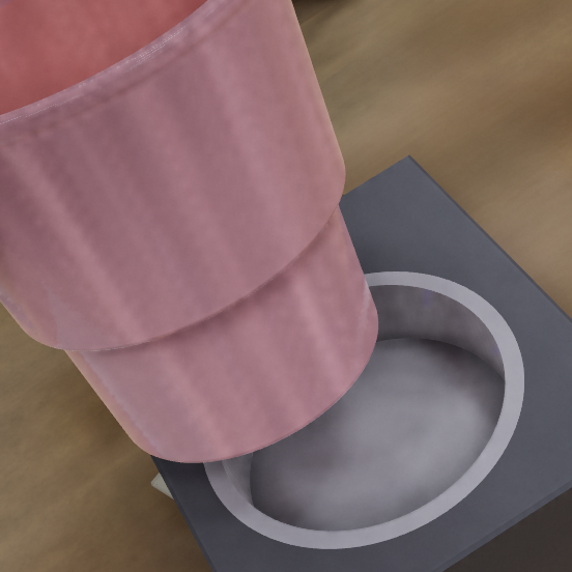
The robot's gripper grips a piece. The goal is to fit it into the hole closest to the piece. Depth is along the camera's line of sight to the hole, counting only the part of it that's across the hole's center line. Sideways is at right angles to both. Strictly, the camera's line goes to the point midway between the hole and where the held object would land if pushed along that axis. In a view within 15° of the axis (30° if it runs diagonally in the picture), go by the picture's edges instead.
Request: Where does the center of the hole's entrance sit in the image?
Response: (357, 399)

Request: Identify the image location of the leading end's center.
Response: (251, 366)

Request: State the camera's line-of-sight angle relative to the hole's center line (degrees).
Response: 40°

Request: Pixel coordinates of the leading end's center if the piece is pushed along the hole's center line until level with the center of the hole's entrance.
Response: (273, 403)

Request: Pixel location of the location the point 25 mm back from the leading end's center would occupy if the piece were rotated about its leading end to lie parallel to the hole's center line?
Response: (193, 270)

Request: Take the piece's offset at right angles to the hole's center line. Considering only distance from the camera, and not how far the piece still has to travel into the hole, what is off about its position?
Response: It is too far from the camera

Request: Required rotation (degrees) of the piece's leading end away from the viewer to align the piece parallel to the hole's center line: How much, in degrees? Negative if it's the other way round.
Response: 13

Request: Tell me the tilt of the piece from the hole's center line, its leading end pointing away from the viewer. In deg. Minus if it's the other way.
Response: -13
